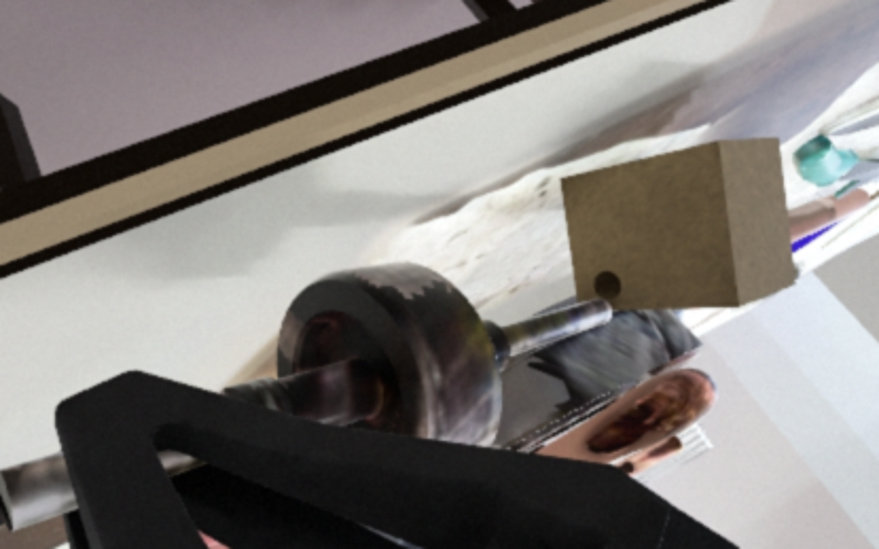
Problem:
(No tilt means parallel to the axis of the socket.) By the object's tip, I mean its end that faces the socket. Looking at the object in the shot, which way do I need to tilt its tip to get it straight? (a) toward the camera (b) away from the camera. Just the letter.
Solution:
a
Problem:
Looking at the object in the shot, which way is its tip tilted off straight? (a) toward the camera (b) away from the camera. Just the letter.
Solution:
b
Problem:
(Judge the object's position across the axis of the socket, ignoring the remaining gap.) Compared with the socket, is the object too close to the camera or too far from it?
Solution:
Too far
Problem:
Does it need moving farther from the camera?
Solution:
No.
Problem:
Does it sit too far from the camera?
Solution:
Yes.
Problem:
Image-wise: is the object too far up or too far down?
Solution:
Too far down
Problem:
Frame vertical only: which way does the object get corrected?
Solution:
Toward the top
